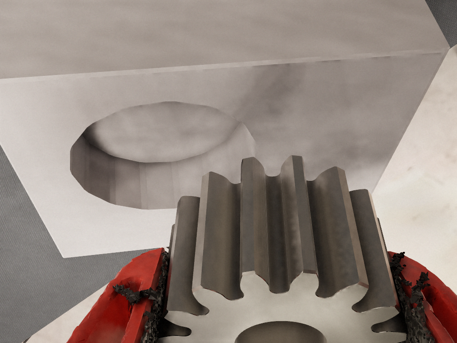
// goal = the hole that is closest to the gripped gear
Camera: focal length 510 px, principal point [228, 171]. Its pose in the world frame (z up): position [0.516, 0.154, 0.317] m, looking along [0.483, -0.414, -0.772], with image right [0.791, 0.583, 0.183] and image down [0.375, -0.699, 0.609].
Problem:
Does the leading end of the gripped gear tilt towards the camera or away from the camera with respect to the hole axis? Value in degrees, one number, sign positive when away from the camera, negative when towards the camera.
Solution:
15

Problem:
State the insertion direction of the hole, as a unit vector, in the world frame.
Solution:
[-0.16, 0.27, -0.95]

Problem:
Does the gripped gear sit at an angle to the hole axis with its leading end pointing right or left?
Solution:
right

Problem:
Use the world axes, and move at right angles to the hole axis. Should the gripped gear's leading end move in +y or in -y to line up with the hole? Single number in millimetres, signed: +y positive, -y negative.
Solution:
-15.9

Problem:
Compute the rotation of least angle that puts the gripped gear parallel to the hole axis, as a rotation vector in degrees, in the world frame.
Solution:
[5, 16, 4]

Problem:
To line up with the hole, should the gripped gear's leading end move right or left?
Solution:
left

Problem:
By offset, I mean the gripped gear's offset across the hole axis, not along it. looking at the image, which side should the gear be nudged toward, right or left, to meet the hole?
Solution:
left

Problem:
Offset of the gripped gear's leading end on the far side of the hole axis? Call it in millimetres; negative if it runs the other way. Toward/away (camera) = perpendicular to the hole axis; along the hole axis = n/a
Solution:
-2.3

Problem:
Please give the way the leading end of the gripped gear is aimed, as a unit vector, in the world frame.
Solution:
[0.12, 0.18, -0.98]

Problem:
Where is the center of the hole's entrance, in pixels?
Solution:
[165, 163]

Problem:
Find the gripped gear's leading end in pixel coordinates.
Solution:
[274, 231]

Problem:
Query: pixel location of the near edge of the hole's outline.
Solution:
[148, 102]

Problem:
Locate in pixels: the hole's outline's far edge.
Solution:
[178, 208]

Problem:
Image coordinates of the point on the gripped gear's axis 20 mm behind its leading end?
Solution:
[278, 317]

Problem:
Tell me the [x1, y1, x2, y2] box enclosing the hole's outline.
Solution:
[69, 101, 256, 209]

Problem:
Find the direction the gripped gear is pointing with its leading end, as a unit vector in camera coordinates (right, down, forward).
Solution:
[0.02, -0.68, 0.74]

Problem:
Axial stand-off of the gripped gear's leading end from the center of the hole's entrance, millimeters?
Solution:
22.4 mm

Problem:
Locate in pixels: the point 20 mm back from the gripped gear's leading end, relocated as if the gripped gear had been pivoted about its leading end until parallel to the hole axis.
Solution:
[294, 327]

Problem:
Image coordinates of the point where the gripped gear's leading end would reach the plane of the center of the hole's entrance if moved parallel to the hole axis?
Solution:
[256, 144]
